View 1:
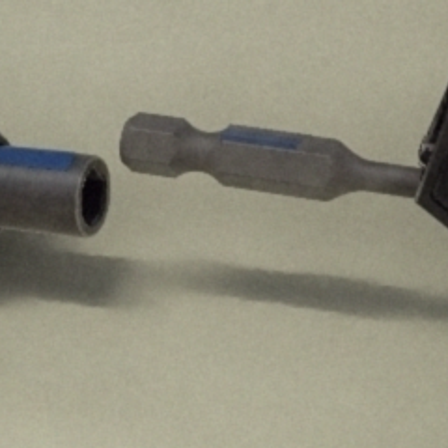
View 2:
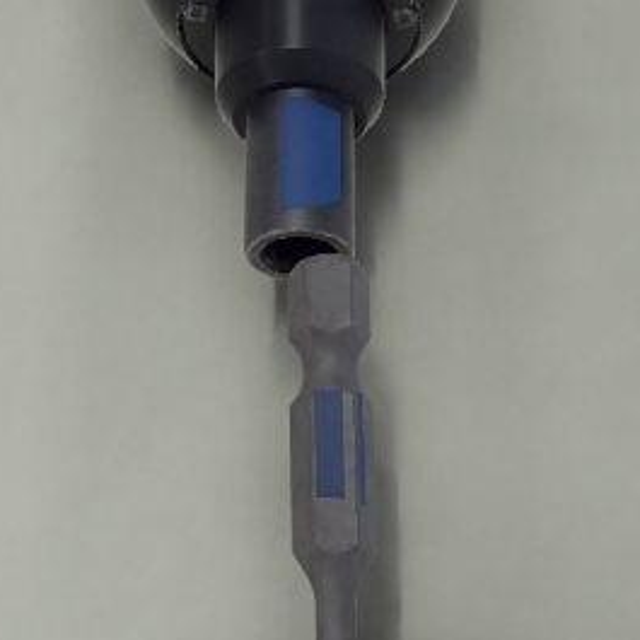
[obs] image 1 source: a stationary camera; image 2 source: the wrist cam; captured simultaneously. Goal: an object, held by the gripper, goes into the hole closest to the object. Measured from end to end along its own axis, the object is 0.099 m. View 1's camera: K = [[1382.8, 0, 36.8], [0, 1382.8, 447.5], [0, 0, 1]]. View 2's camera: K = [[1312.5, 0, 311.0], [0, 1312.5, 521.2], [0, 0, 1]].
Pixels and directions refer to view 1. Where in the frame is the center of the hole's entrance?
(94, 197)
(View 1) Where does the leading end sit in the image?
(127, 140)
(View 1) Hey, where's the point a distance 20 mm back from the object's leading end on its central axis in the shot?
(287, 164)
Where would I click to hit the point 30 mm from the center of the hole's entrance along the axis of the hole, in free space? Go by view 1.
(328, 222)
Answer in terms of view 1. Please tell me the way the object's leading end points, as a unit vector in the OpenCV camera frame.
[-0.91, -0.22, 0.36]
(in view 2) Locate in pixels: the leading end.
(327, 265)
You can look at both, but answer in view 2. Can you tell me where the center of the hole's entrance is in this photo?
(299, 256)
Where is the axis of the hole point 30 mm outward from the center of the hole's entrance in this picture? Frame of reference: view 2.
(299, 569)
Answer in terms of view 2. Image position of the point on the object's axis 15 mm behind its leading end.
(331, 432)
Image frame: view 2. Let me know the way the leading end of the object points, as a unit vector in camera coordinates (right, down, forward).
[-0.02, -0.98, 0.21]
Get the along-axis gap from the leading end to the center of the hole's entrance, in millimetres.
4.6
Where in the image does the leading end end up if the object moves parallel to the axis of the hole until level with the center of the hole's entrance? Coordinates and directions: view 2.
(327, 218)
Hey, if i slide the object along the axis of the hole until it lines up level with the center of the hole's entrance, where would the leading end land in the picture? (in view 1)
(92, 137)
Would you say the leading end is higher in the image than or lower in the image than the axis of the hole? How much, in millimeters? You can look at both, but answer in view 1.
7.1 mm higher
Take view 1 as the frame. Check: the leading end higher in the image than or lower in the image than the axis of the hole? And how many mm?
7.1 mm higher
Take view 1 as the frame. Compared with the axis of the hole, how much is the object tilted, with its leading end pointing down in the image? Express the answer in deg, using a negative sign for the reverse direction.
-3
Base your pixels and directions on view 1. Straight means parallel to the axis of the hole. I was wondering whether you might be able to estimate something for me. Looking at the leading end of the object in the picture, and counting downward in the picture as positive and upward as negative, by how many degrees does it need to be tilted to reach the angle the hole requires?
+3°
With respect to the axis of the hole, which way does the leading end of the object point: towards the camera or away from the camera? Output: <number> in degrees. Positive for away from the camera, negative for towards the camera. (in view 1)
-4
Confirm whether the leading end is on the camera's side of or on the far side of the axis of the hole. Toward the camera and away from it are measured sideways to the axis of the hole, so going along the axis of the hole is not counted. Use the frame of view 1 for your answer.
camera's side
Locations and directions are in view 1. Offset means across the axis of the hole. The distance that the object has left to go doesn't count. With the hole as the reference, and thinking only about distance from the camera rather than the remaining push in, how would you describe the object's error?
Closer to the camera than the target
